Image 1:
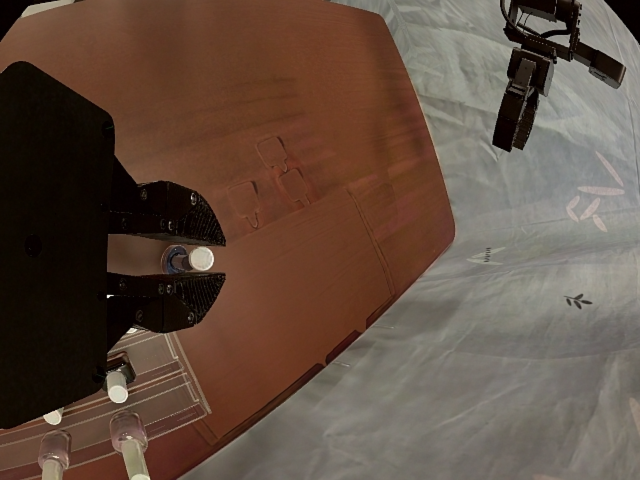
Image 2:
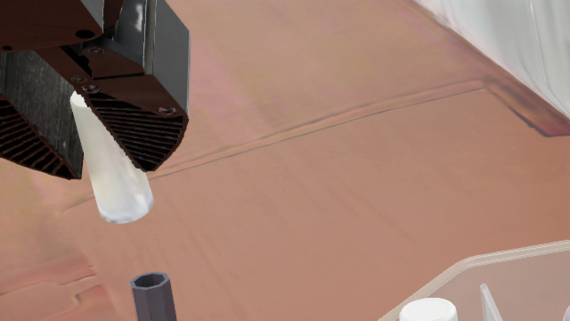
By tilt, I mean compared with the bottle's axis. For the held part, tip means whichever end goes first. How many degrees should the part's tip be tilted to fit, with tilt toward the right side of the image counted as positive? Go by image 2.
-5°
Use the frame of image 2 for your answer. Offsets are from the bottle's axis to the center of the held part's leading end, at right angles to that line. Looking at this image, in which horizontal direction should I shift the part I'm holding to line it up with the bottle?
To the right.
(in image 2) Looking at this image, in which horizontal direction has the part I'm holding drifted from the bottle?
To the left.
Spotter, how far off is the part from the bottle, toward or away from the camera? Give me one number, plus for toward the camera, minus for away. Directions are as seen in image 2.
-3.5 mm
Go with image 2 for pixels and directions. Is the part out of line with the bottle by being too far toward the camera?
No
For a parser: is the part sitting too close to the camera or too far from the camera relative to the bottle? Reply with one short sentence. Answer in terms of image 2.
It is too far from the camera.
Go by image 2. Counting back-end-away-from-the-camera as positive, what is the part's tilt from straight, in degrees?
-14 degrees
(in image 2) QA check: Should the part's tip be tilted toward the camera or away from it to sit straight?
The tip should be tilted 14° toward the camera.
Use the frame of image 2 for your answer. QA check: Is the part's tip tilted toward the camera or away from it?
The tip is tilted 14° away from the camera.
